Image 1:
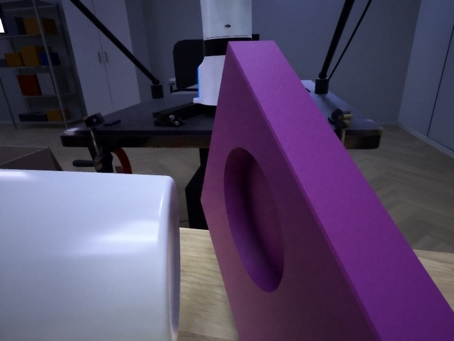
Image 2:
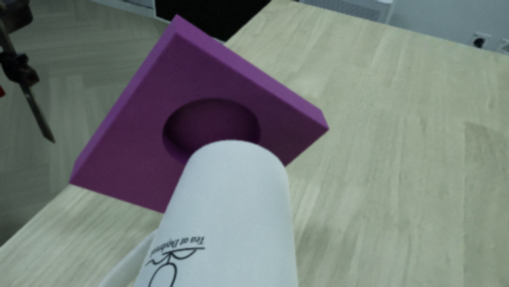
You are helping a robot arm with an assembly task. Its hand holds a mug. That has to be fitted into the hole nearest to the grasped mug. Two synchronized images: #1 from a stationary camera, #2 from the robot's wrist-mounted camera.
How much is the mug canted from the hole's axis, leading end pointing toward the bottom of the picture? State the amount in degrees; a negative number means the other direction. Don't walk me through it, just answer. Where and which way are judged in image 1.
10
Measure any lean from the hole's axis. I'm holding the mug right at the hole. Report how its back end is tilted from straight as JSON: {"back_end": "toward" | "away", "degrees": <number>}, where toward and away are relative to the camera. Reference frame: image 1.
{"back_end": "away", "degrees": 9}
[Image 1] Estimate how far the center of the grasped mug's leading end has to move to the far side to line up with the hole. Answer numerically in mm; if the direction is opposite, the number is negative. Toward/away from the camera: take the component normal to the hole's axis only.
10.8
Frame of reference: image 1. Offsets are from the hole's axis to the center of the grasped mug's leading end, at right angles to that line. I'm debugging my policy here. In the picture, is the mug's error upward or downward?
Downward
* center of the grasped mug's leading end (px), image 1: [176, 257]
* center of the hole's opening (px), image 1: [247, 217]
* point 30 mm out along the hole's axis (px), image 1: [188, 231]
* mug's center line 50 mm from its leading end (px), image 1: [50, 265]
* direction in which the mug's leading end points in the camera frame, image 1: [0.99, -0.03, 0.10]
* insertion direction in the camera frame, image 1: [0.94, -0.16, 0.30]
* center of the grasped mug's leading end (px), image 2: [237, 177]
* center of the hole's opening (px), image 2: [212, 137]
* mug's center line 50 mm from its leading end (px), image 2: [226, 241]
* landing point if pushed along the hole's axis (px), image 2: [232, 138]
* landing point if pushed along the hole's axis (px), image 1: [259, 236]
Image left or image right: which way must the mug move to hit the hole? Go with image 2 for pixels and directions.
Image left
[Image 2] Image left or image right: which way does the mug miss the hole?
Image right
